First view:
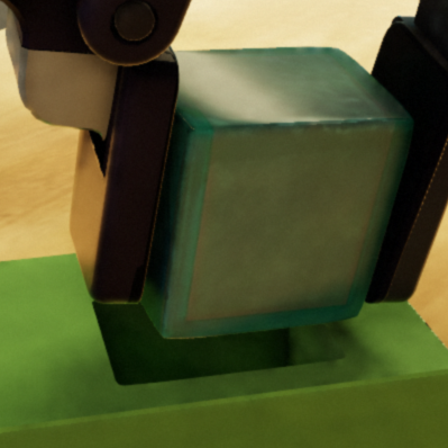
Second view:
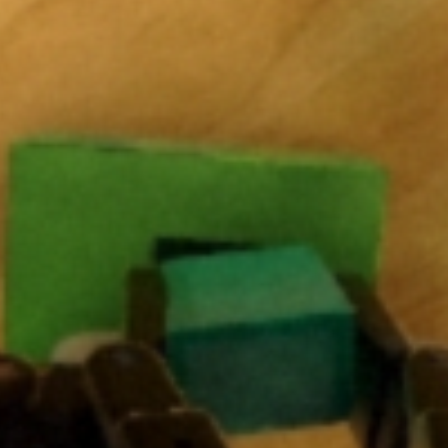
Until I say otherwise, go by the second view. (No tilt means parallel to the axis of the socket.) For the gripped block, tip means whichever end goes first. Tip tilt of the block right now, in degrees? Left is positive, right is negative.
+6°

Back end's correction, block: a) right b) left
b

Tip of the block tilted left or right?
Left

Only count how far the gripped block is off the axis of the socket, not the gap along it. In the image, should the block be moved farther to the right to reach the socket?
No

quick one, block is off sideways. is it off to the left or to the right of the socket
to the right

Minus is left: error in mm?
3.3 mm

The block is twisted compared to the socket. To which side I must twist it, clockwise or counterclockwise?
Clockwise

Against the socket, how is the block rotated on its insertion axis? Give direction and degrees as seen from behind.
Anticlockwise 9°

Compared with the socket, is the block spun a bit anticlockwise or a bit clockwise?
anticlockwise

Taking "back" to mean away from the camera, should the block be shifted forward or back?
back

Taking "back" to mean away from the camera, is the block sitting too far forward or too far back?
too far forward

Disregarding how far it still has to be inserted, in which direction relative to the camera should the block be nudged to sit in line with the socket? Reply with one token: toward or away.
away

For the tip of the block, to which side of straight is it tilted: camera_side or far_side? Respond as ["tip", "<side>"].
["tip", "camera_side"]

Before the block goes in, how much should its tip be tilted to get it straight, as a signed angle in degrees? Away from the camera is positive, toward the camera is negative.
+9°

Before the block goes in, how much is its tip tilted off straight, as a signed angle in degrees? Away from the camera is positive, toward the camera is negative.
-9°

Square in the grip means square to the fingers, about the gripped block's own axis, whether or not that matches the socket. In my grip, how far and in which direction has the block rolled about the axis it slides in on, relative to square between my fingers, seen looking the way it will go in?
9° counterclockwise
